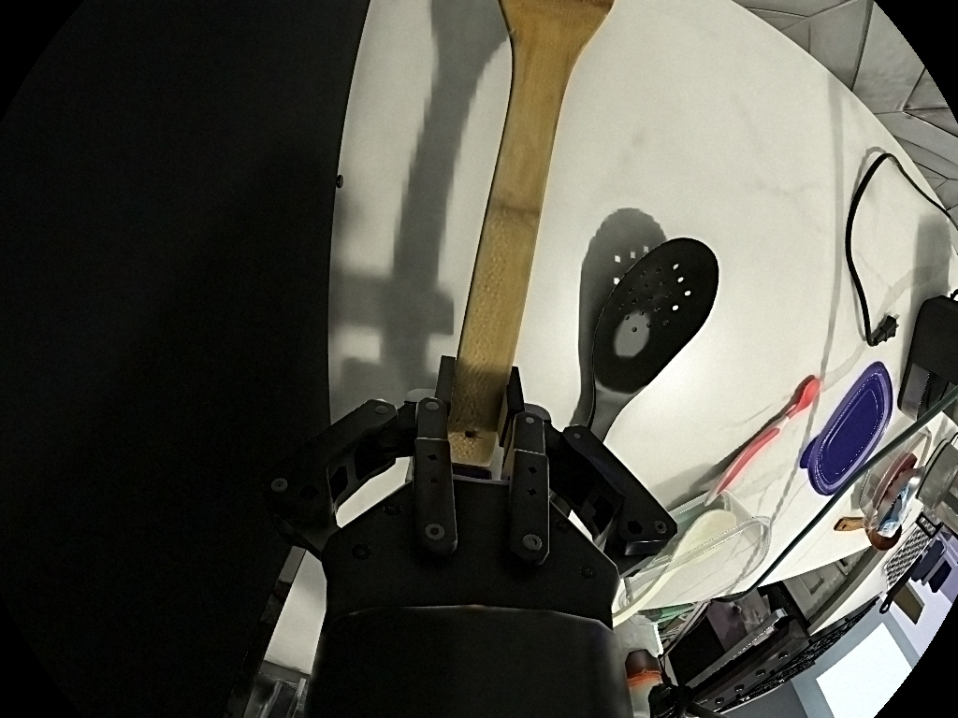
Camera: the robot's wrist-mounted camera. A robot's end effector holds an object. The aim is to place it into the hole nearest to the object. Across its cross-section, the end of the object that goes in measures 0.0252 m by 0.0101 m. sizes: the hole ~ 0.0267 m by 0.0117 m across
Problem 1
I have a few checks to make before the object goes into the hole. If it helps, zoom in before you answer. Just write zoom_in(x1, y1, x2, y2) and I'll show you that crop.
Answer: zoom_in(320, 300, 630, 610)
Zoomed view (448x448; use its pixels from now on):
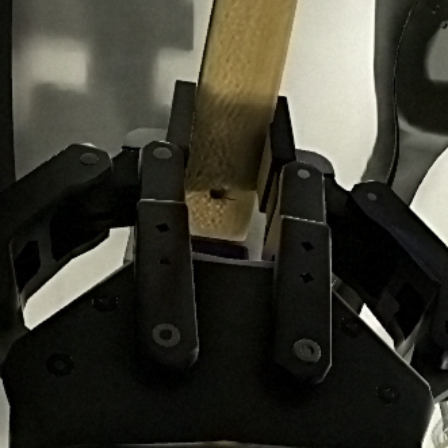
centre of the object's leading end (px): (209, 231)
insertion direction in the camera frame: [-0.18, 0.92, 0.36]
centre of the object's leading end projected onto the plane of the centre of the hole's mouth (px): (208, 237)
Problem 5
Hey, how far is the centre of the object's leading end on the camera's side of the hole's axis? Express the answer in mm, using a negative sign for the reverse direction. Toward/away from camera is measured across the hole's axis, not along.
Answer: -9
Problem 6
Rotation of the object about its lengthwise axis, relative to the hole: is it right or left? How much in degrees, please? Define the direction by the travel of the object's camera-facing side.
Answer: right, 1°
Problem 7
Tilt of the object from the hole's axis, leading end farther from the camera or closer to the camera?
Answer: closer
